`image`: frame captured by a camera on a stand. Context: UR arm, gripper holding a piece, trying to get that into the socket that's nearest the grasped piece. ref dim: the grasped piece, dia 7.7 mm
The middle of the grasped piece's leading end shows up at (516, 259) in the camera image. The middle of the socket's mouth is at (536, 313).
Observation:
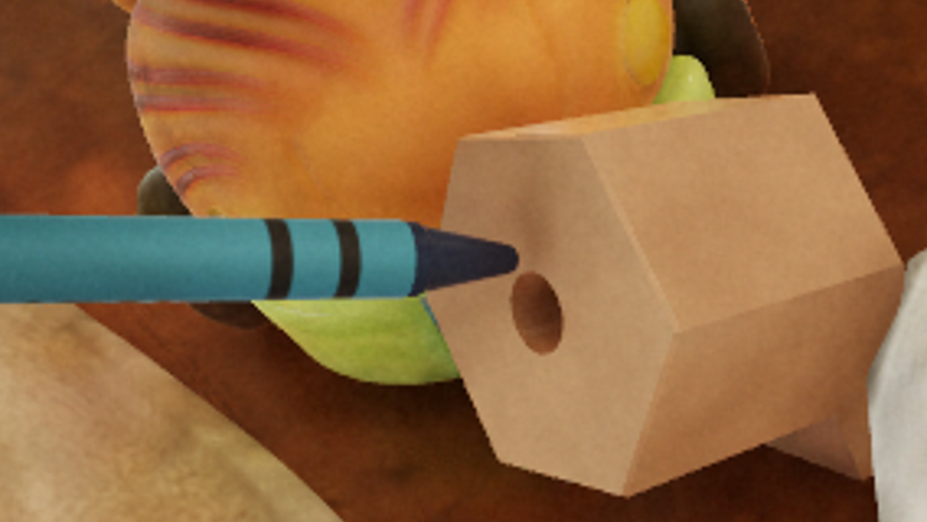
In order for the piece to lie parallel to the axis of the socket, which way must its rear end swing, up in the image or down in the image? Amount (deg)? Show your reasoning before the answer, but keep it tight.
Leading end at (516, 259)
30 mm back along its center line: (222, 259)
If it were straight, that would be at (250, 322)
The difference has a component of 70.2 px up in the image
At about 11.05 px/mm, that's 70.2 / 11.05 = 6.4 mm
Its rear end leans asin(6.4 / 30) = 12° that way, so its leading end points down in the image
Answer: 12 degrees down

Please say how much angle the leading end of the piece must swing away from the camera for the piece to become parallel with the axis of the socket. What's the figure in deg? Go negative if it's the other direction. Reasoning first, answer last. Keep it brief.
If it were straight, the piece would be seen about 54° from end-on
It's seen about 64° from end-on
Its rear end leans 64 - 54 = 10° away from the camera, so its leading end points towards the camera
Answer: 10

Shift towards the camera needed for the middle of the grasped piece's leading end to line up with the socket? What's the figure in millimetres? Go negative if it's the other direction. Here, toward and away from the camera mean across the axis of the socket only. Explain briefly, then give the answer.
Leading end at (516, 259), socket at (536, 313)
Gap along the axis ≈ 2.2 mm
Pushed straight in, it lands at (532, 255)
Its miss has a component of 10.8 px towards the camera
Scale that way ≈ 5.65 px/mm
Offset = 10.8 / 5.65 = 1.9 mm
Answer: -1.9

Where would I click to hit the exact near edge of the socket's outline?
(561, 307)

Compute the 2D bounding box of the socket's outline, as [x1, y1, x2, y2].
[510, 271, 563, 354]

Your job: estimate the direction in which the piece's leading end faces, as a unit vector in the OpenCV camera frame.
[0.88, -0.03, 0.47]

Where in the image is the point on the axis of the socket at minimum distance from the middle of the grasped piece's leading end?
(519, 317)
